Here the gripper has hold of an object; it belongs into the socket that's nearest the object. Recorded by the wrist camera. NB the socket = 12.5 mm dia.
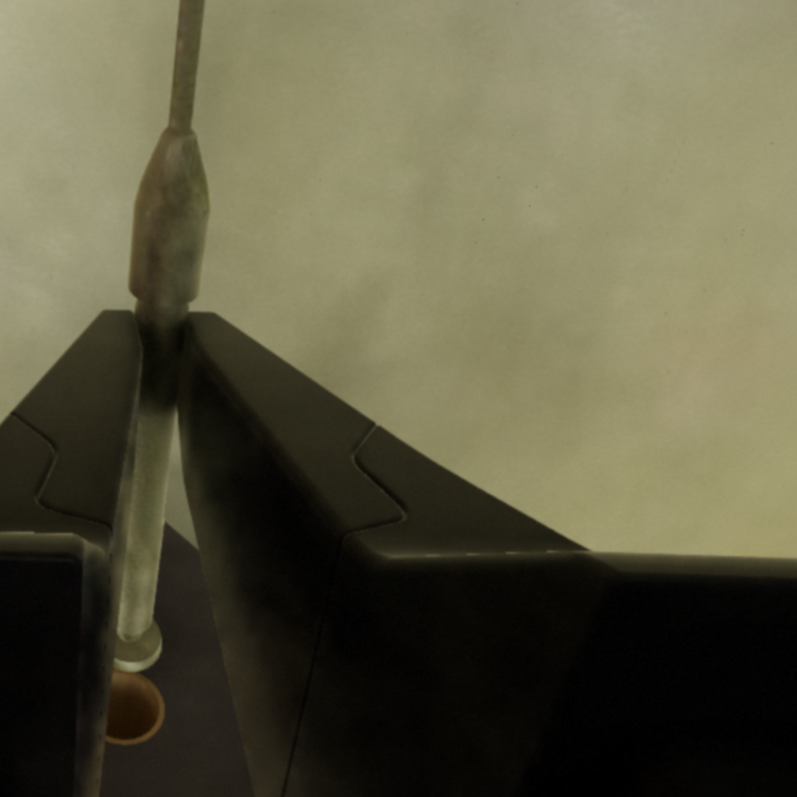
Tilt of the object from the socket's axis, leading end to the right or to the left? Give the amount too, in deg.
0°
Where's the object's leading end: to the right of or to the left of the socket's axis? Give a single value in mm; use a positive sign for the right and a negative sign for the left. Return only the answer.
+0.1
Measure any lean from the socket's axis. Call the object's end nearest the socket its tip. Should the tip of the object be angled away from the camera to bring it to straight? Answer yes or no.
no
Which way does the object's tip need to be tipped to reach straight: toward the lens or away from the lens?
Toward the lens, by 5°.
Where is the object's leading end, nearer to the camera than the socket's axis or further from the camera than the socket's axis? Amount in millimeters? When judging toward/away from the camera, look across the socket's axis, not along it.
1.5 mm further
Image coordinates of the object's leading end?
(127, 648)
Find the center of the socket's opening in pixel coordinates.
(121, 705)
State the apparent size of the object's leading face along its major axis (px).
64
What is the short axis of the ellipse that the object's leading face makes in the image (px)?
54
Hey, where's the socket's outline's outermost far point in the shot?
(124, 673)
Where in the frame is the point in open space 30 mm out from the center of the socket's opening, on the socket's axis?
(132, 579)
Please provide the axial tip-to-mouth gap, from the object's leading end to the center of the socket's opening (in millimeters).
12.5
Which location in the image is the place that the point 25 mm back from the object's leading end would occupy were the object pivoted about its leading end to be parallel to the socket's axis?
(137, 535)
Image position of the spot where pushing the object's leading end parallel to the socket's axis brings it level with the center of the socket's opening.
(123, 697)
